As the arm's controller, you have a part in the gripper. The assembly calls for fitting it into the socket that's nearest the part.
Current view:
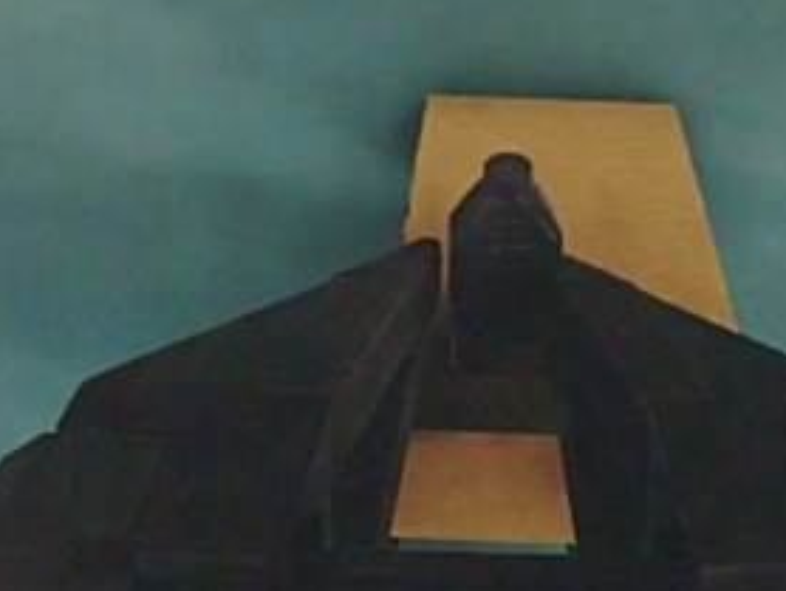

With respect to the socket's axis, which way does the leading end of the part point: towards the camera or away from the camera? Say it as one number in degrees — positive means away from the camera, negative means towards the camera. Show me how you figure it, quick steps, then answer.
If it were straight, the part would be seen about 47° from end-on
It's seen about 45° from end-on
Its back end leans 47 - 45 = 2° towards the camera, so its leading end points away from the camera
So: +2

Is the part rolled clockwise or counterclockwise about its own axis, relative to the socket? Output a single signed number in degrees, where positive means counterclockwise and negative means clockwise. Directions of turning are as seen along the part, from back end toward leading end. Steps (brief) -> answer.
Across its leading end, its midline runs from (451, 333) to (549, 324)
Matched to the socket, that would run from (451, 326) to (550, 330)
So it's rolled about 10° counterclockwise
So: +10

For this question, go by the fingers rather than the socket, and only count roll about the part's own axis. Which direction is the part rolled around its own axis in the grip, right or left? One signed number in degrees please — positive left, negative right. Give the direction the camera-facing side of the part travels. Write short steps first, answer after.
Across its leading end, its midline runs from (451, 333) to (549, 324)
Square in the fingers, that would run from (451, 326) to (550, 330)
So it's rolled about 10° right
So: -10

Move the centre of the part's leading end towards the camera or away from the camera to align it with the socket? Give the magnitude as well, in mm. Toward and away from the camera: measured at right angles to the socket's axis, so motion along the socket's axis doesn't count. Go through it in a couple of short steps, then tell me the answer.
Leading end at (500, 328), socket at (517, 345)
Gap along the axis ≈ 3.6 mm
Pushed straight in, it lands at (500, 343)
Its miss has a component of 0.8 px away from the camera
Scale that way ≈ 3.9 px/mm
Offset = 0.8 / 3.9 = 0.2 mm
So: Towards, 0.2 mm
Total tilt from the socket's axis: 2°
